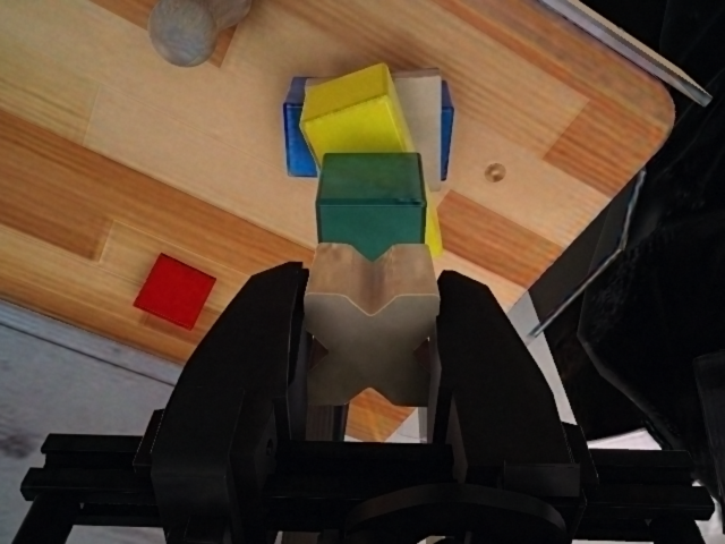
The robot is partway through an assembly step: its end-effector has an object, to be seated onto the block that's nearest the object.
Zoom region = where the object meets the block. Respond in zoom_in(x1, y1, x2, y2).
zoom_in(160, 90, 520, 450)
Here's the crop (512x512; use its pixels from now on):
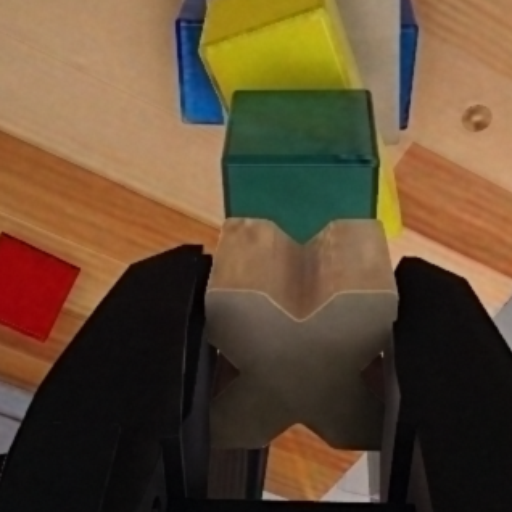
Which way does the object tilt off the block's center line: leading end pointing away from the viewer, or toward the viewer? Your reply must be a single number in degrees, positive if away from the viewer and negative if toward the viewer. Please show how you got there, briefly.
If it were straight, the object would be seen about 39° from end-on
It's seen about 26° from end-on
Its back end leans 39 - 26 = 13° toward the viewer, so its leading end points away from the viewer
Final answer: 13
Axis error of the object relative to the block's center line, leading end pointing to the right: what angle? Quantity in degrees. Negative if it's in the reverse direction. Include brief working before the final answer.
Leading end at (301, 290)
20 mm back along its center line: (299, 355)
If it were straight, that would be at (299, 381)
The difference has a component of 0.6 px to the left
At about 7.27 px/mm, that's 0.6 / 7.27 = 0.1 mm
Its back end leans asin(0.1 / 20) = 0° that way
Final answer: 0
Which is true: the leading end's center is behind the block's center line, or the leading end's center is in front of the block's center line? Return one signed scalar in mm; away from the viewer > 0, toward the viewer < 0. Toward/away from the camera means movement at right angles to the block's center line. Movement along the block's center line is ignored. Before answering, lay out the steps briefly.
Leading end at (301, 290), block at (300, 224)
Gap along the axis ≈ 31.8 mm
Pushed straight on, it lands at (302, 182)
Its miss has a component of 42.4 px toward the viewer
Scale that way ≈ 4.38 px/mm
Offset = 42.4 / 4.38 = 9.7 mm
Final answer: -9.7
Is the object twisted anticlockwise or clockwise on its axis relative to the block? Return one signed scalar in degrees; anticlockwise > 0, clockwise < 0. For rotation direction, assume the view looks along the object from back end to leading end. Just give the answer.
-1
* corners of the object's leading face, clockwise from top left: (221, 215), (383, 218), (375, 359), (224, 356)
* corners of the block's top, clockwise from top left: (219, 159), (381, 159), (373, 282), (228, 282)
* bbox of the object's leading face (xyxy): [221, 215, 383, 359]
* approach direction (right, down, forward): [0.02, -0.61, 0.79]
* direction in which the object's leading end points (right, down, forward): [0.02, -0.41, 0.91]
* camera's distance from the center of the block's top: 16.6 cm
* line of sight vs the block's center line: 35°
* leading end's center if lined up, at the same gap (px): (298, 335)
